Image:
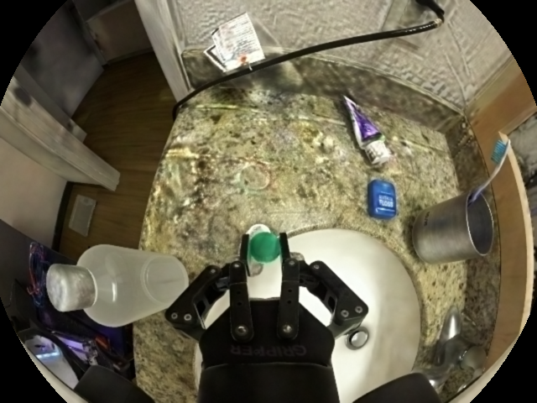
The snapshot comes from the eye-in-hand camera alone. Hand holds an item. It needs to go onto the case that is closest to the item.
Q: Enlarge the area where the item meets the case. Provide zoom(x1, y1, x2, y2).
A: zoom(220, 200, 320, 300)
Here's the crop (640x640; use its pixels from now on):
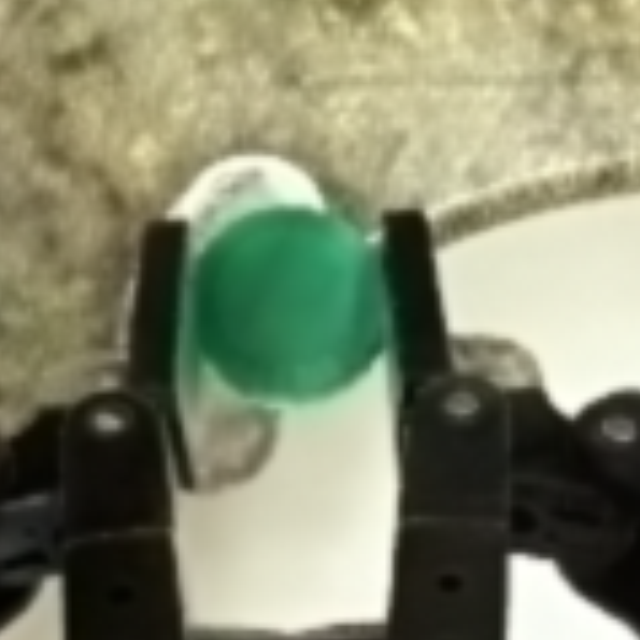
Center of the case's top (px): [252, 230]
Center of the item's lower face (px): [288, 311]
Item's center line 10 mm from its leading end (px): [288, 297]
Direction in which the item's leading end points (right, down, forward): [-0.01, 0.43, 0.90]
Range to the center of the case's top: 22.1 cm
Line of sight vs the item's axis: 11.7°
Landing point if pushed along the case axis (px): [287, 318]
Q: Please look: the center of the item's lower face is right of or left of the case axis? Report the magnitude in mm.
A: Right, 6 mm
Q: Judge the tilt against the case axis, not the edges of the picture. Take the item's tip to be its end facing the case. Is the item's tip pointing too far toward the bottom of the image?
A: Yes
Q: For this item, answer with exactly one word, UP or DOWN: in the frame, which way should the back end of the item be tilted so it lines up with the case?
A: DOWN
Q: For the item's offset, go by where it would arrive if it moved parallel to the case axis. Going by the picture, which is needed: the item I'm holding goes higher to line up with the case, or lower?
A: higher
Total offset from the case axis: 16 mm
